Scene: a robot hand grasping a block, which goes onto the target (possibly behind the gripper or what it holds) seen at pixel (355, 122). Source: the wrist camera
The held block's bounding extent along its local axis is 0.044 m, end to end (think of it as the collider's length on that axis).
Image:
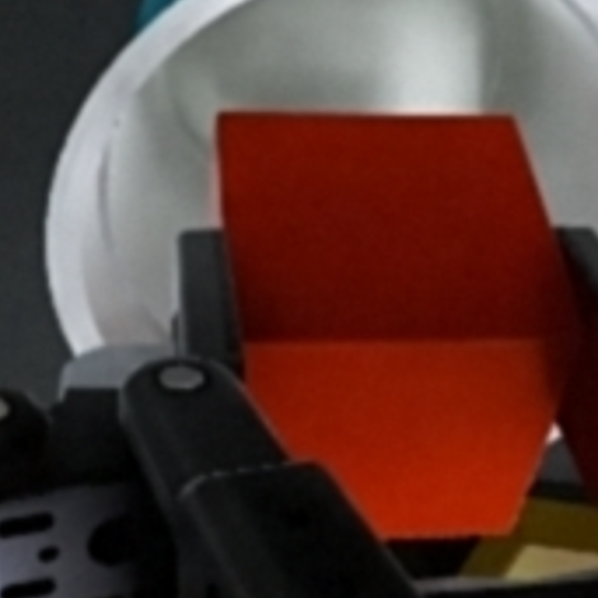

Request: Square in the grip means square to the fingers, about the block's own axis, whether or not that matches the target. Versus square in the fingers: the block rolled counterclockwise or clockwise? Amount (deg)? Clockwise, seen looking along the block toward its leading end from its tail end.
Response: clockwise, 1°

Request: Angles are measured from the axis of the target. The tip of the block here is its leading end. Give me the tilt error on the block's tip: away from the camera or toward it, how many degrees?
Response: Toward the camera, 11°

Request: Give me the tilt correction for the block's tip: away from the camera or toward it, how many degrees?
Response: Away from the camera, 11°

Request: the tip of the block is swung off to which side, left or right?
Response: right

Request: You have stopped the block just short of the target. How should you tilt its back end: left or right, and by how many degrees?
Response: Right, 5°

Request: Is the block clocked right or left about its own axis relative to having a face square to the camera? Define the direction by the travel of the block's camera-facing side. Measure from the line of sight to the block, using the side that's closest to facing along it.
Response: right

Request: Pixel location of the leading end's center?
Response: (350, 222)

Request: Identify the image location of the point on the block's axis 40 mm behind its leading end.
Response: (383, 429)

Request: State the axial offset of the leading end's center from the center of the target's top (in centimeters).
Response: 3.14 cm

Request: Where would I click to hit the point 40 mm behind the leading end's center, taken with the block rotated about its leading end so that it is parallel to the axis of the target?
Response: (395, 383)

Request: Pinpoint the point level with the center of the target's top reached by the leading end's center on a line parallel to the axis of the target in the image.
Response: (323, 129)
